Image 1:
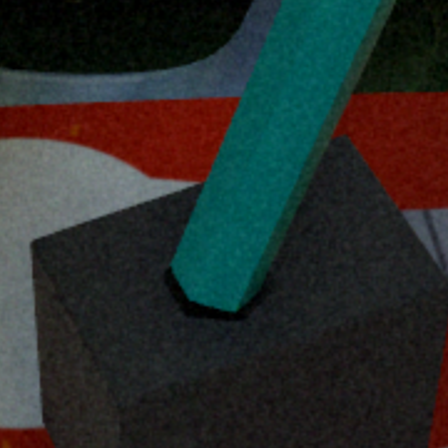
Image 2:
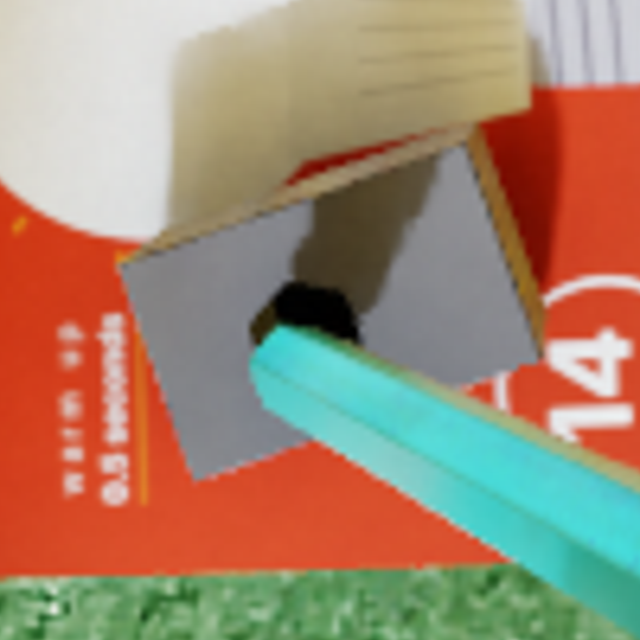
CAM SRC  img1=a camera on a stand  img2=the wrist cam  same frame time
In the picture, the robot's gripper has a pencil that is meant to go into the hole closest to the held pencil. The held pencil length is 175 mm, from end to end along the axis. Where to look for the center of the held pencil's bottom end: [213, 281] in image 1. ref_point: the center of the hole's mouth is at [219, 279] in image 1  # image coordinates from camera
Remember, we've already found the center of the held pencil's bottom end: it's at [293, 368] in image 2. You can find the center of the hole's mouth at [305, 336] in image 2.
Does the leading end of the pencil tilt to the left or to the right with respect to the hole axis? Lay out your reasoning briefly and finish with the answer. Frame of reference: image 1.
Leading end at [213, 281]
20 mm back along its center line: [289, 111]
If it were straight, that would be at [218, 116]
The difference has a component of 71.3 px to the right
At about 13.12 px/mm, that's 71.3 / 13.12 = 5.4 mm
Its tail end leans asin(5.4 / 20) = 16° that way, so its leading end points to the left
Final answer: left
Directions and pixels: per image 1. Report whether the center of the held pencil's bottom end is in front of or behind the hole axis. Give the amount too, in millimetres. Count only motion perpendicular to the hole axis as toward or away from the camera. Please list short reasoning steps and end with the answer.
Leading end at [213, 281], hole at [219, 279]
Gap along the axis ≈ 2.6 mm
Pushed straight in, it lands at [212, 300]
Its miss has a component of 21.2 px toward the viewer
Scale that way ≈ 9.29 px/mm
Offset = 21.2 / 9.29 = 2.3 mm
Final answer: 2.3 mm in front
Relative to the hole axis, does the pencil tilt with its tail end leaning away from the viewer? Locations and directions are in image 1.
yes
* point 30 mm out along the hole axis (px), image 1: [227, 26]
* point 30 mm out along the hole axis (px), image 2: [269, 393]
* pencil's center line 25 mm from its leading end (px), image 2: [358, 402]
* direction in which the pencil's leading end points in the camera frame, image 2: [-0.24, 0.05, 0.97]
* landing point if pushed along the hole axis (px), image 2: [296, 363]
